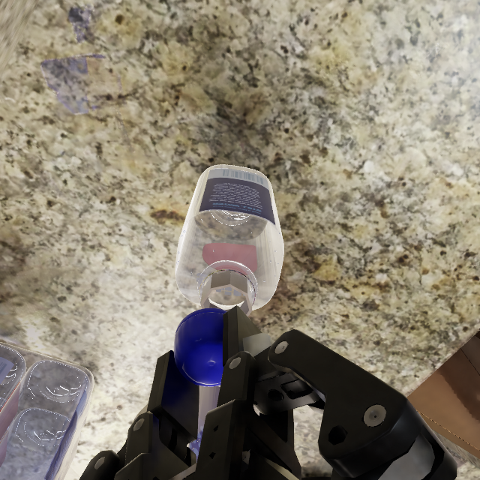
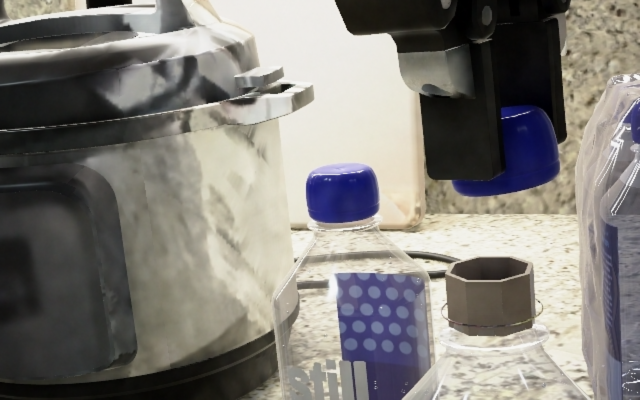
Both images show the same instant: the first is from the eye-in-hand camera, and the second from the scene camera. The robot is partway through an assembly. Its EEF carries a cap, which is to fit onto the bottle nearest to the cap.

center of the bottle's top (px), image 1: (226, 307)
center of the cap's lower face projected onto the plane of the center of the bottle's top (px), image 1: (212, 306)
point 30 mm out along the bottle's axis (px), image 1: (224, 341)
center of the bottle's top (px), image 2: (489, 268)
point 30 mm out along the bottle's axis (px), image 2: (483, 169)

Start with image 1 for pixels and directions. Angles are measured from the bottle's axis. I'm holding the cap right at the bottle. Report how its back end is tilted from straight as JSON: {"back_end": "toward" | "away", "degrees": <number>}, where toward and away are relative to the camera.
{"back_end": "away", "degrees": 4}

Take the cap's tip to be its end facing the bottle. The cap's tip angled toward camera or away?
toward

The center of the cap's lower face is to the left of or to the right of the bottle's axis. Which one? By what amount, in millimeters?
left, 7.1 mm
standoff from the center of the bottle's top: 25.1 mm
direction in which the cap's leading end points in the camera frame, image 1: [-0.10, -0.45, 0.89]
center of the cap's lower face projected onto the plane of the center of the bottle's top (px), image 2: (511, 264)

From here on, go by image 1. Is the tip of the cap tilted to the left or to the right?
The tip is tilted to the left.

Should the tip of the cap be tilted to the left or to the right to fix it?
The tip should be tilted to the right.
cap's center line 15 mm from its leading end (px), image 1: (210, 356)
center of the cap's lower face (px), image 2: (507, 183)
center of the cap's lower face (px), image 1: (209, 334)

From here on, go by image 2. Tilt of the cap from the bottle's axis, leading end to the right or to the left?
right

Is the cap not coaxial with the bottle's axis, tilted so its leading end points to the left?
no

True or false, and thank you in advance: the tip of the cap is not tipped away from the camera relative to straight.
True

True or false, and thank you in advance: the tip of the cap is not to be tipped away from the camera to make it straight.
False
